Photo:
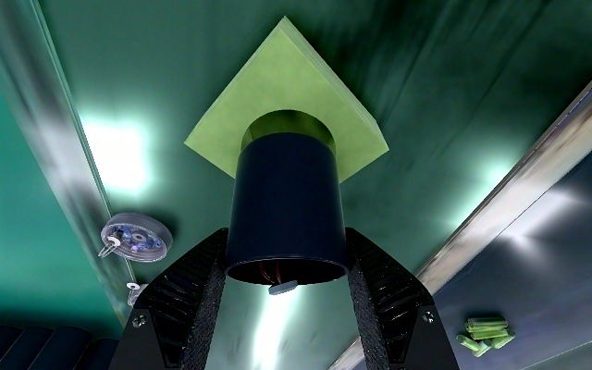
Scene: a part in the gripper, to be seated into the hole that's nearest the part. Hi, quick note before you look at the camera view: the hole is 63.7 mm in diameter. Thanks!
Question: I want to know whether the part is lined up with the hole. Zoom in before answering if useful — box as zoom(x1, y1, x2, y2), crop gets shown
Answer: zoom(170, 80, 430, 340)
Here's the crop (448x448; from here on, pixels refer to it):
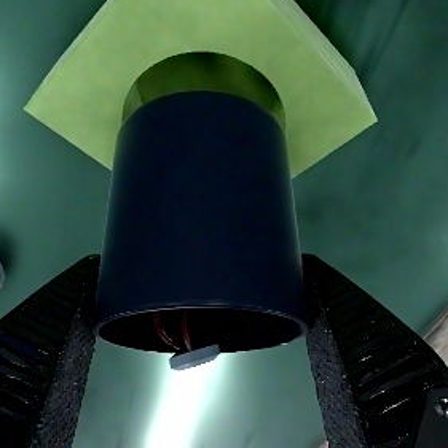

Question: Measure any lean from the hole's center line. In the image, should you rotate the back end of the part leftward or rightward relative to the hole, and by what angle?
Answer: Leftward, 4°

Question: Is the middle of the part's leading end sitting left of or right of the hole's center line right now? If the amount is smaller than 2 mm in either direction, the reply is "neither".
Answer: neither

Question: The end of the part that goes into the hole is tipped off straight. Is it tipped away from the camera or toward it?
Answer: toward

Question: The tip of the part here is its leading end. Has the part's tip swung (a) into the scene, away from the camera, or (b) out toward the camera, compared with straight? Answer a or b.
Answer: b

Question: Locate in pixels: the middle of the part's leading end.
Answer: (201, 145)

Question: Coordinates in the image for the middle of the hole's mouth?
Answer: (203, 129)

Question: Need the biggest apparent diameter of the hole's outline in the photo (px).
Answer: 165 px

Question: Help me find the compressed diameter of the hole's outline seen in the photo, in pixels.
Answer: 138 px

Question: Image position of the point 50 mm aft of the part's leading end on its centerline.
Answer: (201, 273)

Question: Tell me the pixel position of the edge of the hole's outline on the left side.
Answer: (121, 121)

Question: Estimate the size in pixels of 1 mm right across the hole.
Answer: 2.6

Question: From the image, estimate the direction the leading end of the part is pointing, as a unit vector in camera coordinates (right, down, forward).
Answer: [-0.02, -0.86, 0.52]

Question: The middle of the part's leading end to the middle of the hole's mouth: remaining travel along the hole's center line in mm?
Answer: 10.2 mm

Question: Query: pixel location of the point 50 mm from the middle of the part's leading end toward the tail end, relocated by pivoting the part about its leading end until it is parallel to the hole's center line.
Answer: (192, 245)

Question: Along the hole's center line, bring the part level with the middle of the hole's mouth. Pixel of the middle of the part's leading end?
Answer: (203, 130)

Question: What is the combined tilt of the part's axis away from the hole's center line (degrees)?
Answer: 20°
